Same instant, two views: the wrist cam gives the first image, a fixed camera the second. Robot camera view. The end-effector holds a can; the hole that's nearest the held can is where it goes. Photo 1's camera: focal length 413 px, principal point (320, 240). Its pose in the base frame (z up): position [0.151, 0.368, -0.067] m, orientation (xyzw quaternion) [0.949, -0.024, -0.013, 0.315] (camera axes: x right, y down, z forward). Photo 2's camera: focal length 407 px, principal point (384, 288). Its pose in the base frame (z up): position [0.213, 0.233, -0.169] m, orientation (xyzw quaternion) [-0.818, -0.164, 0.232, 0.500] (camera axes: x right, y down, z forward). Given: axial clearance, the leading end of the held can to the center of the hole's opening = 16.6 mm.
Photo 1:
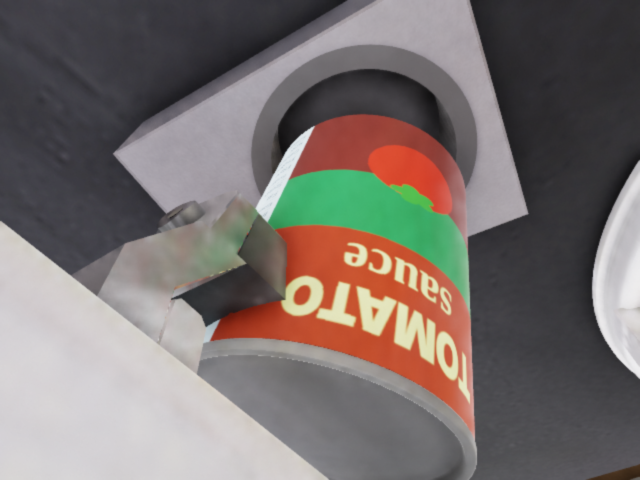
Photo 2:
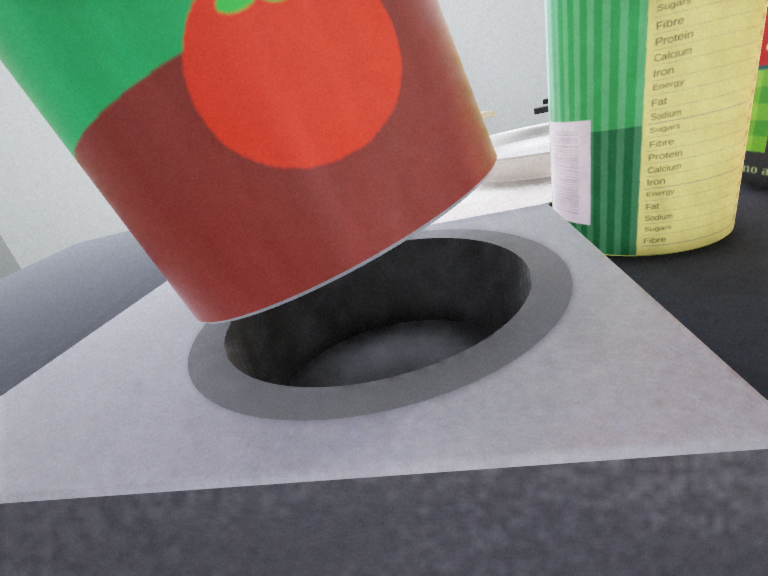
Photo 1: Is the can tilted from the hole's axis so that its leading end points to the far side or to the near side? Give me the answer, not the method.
near side
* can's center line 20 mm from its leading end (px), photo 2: (290, 132)
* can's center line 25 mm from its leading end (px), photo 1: (354, 252)
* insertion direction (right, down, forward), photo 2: [0.21, 0.89, 0.39]
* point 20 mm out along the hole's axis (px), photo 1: (367, 192)
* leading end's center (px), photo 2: (343, 228)
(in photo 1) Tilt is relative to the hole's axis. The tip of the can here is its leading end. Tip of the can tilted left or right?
Right
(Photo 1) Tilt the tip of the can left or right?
Left
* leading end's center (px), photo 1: (367, 200)
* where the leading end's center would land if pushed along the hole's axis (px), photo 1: (363, 177)
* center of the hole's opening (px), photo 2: (374, 290)
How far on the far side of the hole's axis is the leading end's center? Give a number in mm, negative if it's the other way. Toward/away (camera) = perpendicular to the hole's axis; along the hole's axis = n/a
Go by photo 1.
5.1
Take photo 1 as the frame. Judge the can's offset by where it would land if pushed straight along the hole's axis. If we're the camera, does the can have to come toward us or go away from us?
toward us
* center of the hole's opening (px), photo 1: (362, 165)
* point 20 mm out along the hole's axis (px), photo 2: (352, 204)
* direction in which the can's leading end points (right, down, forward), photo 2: [0.45, 0.83, 0.34]
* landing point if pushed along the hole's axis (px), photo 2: (362, 301)
